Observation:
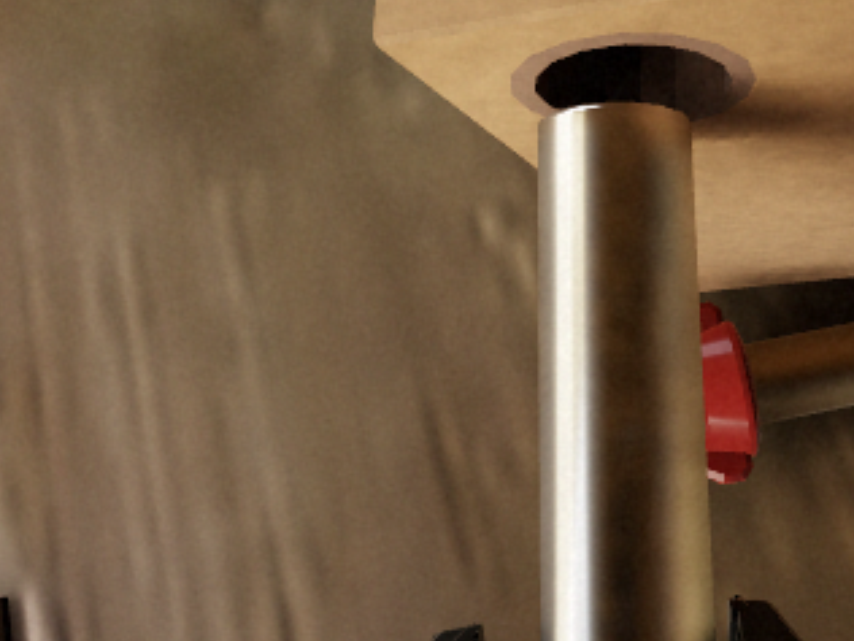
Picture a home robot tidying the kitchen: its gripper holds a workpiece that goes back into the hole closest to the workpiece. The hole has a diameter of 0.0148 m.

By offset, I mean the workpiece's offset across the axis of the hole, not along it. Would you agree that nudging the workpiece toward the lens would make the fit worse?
No
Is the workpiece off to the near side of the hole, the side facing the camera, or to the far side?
far
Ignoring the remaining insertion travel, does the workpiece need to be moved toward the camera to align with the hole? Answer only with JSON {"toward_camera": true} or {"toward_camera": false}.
{"toward_camera": true}
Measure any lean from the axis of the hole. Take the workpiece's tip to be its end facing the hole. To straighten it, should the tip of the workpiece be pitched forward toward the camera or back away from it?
The tip should be pitched back away from the camera.
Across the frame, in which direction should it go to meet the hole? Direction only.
right
